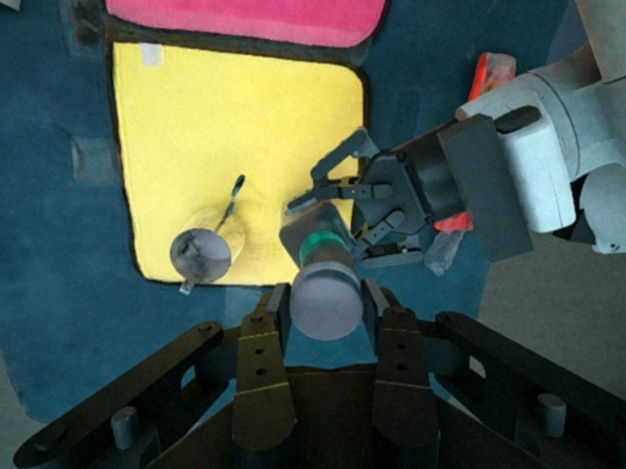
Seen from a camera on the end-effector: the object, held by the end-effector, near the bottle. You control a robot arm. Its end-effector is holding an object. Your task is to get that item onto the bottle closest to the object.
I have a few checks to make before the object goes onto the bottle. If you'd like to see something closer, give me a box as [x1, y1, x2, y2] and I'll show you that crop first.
[250, 220, 390, 360]
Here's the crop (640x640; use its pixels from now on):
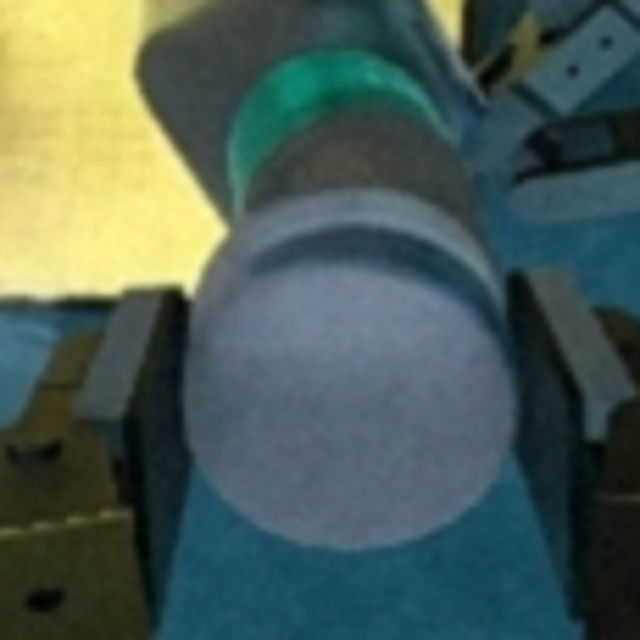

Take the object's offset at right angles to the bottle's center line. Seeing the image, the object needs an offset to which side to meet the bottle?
The right

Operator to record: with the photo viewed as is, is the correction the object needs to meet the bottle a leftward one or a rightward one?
Rightward

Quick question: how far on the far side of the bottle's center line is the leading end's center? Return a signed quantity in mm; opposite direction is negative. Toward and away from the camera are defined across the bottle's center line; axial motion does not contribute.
-6.3

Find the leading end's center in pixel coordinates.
(346, 322)

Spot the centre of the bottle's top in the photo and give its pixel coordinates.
(388, 296)

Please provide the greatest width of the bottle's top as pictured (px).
228

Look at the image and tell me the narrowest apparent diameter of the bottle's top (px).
199

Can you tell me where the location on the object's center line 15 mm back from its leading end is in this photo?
(349, 389)

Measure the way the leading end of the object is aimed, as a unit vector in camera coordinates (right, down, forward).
[0.02, -0.33, 0.94]

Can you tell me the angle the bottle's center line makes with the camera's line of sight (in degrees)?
30

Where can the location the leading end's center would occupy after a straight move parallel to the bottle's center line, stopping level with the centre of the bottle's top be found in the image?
(332, 271)
